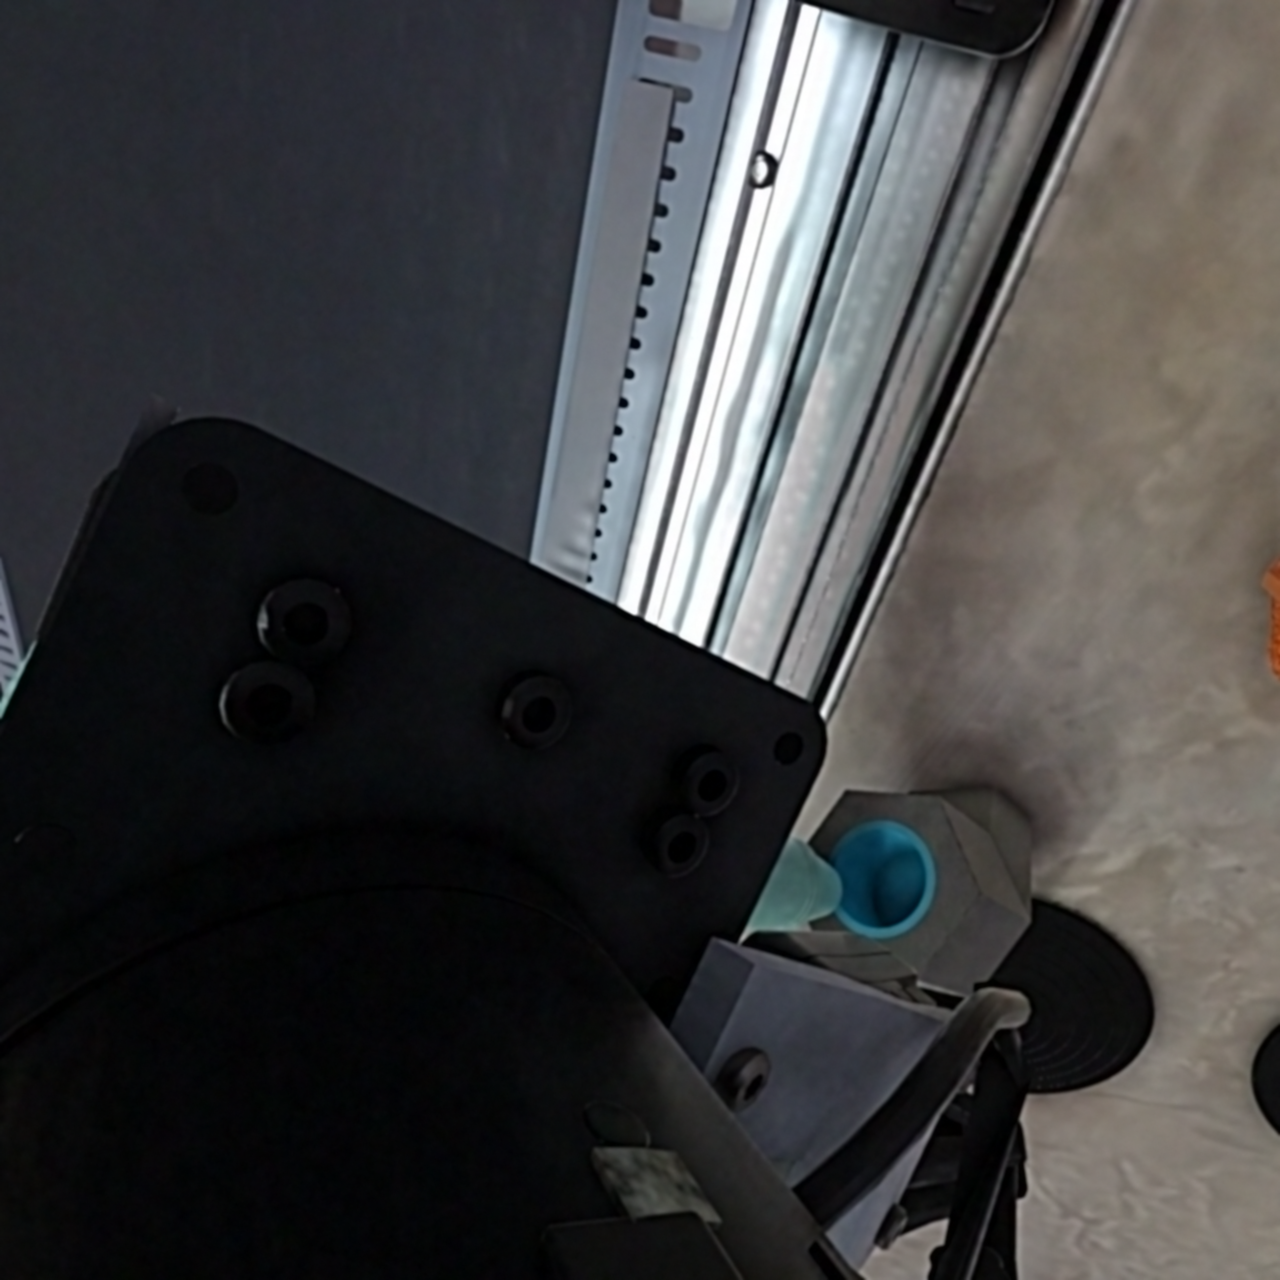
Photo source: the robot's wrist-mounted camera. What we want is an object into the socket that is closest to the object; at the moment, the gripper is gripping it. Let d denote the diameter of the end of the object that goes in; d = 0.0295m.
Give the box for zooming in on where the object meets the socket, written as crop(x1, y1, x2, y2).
crop(700, 760, 1080, 1140)
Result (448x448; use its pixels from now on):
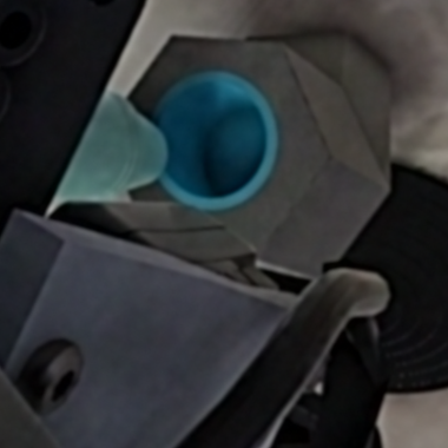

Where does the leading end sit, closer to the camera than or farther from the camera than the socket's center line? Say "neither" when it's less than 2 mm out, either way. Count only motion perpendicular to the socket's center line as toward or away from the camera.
farther

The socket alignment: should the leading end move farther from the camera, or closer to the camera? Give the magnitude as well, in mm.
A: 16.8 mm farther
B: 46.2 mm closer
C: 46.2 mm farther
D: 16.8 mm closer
D

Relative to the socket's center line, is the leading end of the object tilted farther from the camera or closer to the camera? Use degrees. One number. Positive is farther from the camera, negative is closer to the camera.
2.1

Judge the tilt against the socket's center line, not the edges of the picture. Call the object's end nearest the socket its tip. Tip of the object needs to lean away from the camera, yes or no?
No
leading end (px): [141, 152]
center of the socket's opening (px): [210, 138]
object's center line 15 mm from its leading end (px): [116, 147]
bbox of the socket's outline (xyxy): [157, 81, 266, 198]
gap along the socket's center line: 1.1 mm
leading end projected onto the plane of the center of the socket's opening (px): [143, 153]
